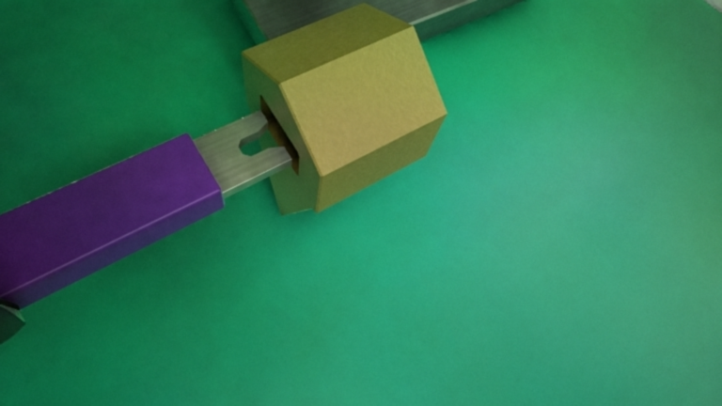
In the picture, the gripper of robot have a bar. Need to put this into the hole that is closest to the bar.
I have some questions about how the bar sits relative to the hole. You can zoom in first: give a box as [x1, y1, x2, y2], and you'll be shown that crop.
[0, 0, 360, 360]
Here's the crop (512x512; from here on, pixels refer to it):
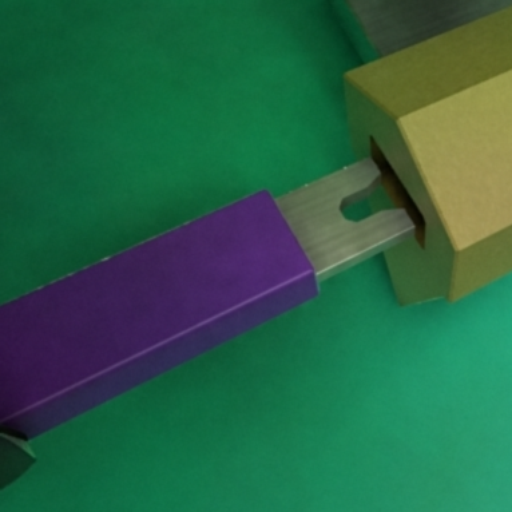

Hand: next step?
It's lined up and straight, so push it straight in.

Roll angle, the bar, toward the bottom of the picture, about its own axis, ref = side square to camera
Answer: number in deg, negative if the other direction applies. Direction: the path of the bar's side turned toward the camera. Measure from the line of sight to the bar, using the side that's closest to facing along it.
-26

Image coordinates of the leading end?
(392, 195)

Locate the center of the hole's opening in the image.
(397, 193)

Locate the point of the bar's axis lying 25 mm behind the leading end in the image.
(275, 250)

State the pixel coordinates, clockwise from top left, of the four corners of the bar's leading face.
(370, 155), (415, 226), (415, 235), (370, 165)

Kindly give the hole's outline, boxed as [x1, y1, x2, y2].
[369, 131, 425, 252]

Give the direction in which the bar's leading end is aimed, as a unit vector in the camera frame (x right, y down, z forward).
[0.83, -0.45, 0.32]

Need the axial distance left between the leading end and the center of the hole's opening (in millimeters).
1

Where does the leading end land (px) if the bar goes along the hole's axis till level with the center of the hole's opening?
(397, 193)
